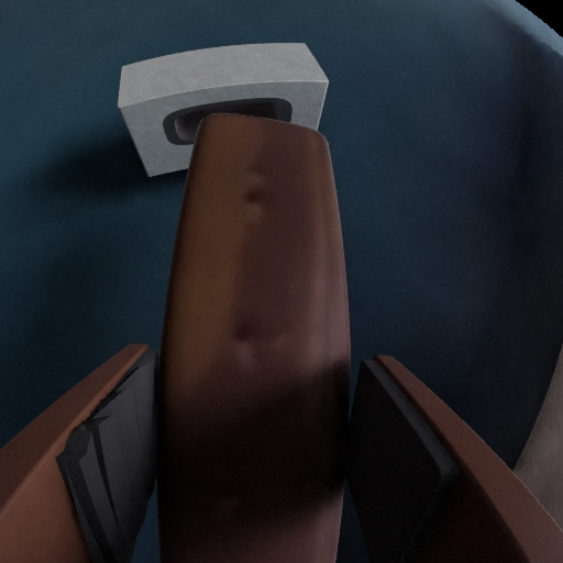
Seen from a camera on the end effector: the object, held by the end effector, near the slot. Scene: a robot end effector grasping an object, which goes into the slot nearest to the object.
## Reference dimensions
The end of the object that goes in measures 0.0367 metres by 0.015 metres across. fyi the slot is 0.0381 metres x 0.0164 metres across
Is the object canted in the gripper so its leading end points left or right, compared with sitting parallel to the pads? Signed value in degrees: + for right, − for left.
0

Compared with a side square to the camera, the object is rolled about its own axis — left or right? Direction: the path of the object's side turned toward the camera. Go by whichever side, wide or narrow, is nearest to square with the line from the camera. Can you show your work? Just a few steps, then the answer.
Across its leading end, its midline runs from (204, 122) to (317, 141)
Square to the camera, that would run from (204, 130) to (321, 133)
So it's rolled about 13° right
So: Right

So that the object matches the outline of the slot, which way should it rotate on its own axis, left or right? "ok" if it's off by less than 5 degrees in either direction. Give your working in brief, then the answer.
Across its leading end, its midline runs from (204, 122) to (317, 141)
Matched to the slot, that would run from (204, 129) to (320, 134)
So it's rolled about 11° right
So: Left

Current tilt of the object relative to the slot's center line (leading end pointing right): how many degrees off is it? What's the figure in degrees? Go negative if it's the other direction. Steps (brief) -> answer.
Leading end at (263, 129)
50 mm back along its center line: (259, 288)
If it were straight, that would be at (304, 284)
The difference has a component of 45.3 px left
At about 4.53 px/mm, that's 45.3 / 4.53 = 10.0 mm
Its tail end leans asin(10.0 / 50) = 12° that way, so its leading end points right
So: 12

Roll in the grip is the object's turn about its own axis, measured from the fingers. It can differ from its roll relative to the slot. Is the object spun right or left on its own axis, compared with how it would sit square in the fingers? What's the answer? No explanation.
Right

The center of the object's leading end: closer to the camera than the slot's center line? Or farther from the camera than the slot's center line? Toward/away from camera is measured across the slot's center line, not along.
Closer

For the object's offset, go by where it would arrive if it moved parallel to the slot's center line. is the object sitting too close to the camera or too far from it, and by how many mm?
too close to the camera, 15.9 mm

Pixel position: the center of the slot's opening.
(228, 120)

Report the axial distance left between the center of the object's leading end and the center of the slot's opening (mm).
26.2

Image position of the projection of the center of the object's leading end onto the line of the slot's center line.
(239, 169)
